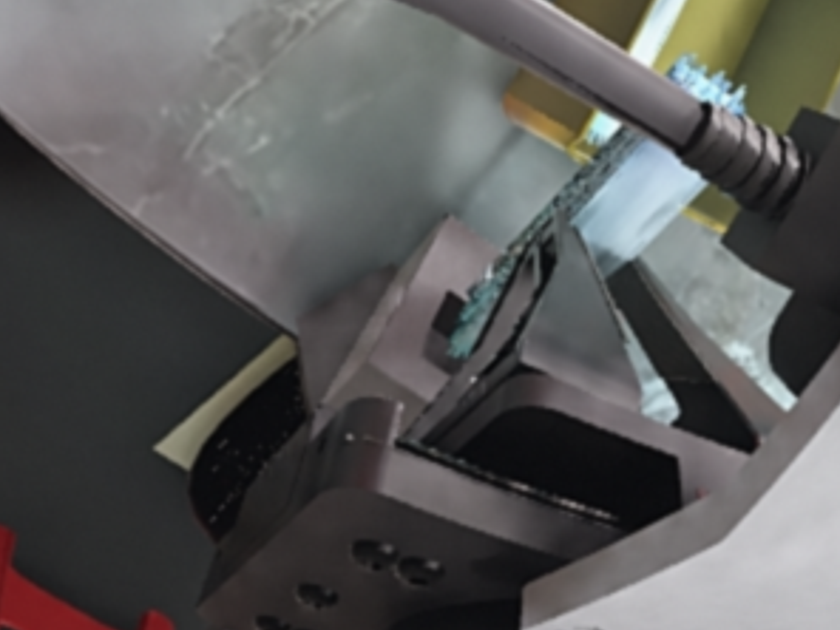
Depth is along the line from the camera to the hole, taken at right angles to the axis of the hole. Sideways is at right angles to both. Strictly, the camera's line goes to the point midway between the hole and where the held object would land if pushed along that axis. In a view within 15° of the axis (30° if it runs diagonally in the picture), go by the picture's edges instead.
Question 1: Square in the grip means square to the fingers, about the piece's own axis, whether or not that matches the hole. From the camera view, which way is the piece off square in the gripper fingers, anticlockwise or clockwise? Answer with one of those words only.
clockwise
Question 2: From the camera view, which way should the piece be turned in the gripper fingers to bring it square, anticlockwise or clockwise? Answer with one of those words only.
anticlockwise
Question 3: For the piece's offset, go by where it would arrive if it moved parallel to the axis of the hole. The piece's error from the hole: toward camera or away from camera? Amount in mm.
Away from camera, 2.2 mm.
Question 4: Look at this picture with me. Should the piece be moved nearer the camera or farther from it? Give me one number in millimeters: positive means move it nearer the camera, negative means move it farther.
+2.2 mm
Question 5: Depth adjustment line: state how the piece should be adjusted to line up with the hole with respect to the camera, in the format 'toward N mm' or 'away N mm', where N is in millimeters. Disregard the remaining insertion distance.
toward 2.2 mm
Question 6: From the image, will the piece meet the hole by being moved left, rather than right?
Yes
